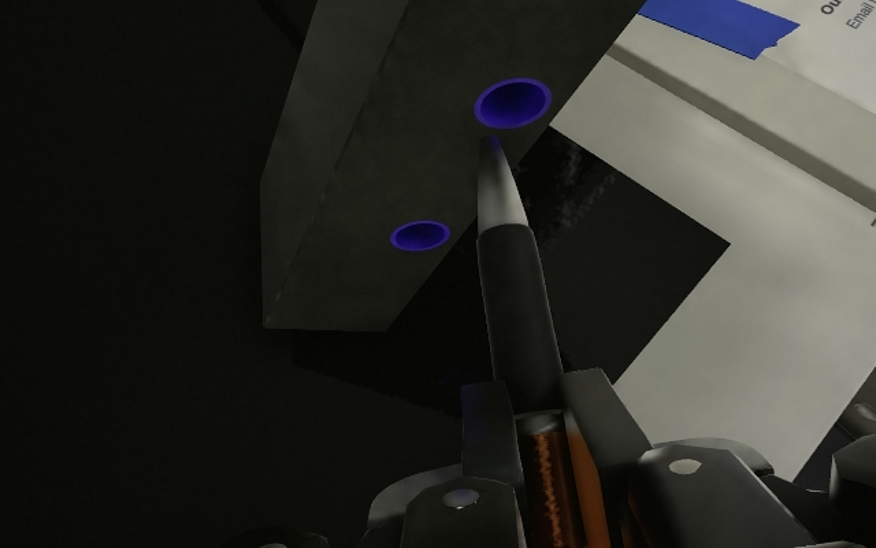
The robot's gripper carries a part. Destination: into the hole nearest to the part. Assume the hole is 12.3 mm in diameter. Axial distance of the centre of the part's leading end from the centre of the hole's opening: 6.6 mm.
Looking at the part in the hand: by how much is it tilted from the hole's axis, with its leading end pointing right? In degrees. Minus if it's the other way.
+1
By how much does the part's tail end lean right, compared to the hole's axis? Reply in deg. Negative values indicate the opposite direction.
-1
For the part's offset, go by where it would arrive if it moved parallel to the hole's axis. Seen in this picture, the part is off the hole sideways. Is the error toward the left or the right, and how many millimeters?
Toward the left, 6 mm
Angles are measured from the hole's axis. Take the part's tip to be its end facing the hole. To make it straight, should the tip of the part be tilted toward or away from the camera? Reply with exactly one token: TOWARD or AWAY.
AWAY
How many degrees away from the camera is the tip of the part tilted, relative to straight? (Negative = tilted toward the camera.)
-6°
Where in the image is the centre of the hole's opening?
x=512, y=104
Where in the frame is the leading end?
x=488, y=139
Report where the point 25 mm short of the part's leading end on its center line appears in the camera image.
x=510, y=266
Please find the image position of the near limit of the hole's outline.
x=509, y=83
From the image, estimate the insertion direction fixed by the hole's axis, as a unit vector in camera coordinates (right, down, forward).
[-0.12, -0.89, 0.44]
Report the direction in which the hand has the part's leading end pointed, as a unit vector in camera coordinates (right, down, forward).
[-0.12, -0.93, 0.34]
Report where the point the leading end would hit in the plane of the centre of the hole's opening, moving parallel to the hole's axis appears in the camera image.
x=483, y=111
